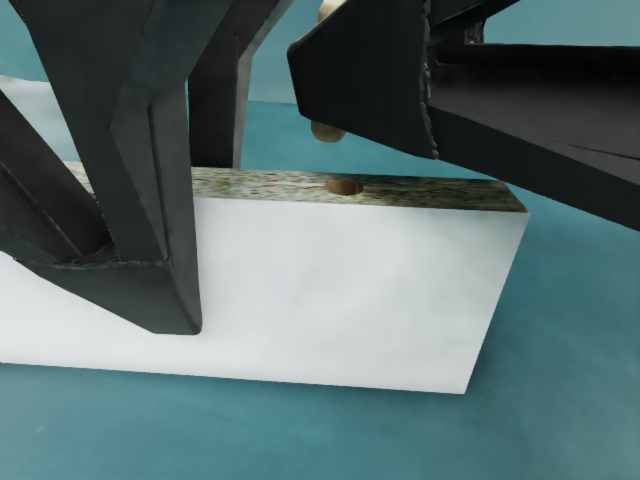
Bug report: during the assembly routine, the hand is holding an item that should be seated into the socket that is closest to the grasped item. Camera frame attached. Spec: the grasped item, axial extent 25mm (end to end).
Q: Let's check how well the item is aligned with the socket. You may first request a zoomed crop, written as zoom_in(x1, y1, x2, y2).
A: zoom_in(160, 0, 440, 280)
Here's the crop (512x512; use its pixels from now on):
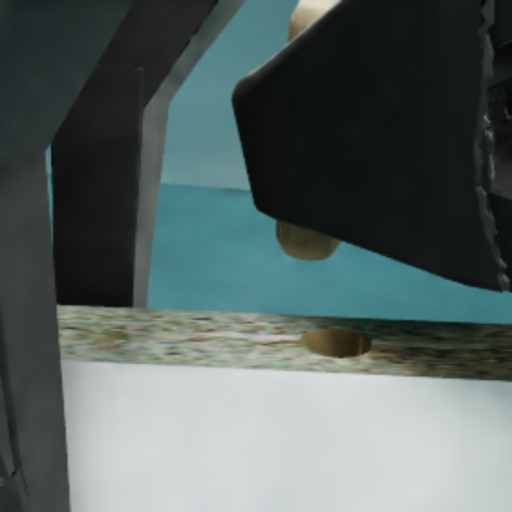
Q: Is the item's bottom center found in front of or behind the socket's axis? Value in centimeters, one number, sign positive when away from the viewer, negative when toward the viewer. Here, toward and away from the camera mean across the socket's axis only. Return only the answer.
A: +0.73
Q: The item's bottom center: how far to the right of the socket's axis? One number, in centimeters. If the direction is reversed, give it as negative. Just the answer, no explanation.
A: -0.37
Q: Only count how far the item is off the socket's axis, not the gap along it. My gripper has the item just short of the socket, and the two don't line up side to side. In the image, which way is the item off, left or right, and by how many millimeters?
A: Left, 3.7 mm
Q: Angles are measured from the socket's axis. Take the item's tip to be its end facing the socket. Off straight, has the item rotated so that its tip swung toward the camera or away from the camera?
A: Away from the camera
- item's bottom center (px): (307, 250)
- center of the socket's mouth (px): (335, 342)
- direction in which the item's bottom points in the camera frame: [-0.08, 0.75, 0.66]
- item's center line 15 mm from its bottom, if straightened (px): (312, 108)
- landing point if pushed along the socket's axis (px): (305, 316)
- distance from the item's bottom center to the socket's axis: 0.82 cm
